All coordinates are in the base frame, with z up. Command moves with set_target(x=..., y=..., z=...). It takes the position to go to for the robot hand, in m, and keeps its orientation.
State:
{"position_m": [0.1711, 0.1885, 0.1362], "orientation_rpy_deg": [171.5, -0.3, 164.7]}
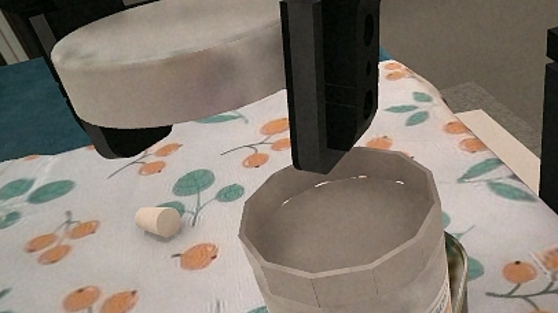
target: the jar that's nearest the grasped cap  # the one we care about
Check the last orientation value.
[171.5, -0.3, 164.7]

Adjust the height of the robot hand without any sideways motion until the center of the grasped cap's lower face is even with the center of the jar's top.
set_target(x=0.1711, y=0.1885, z=0.1056)
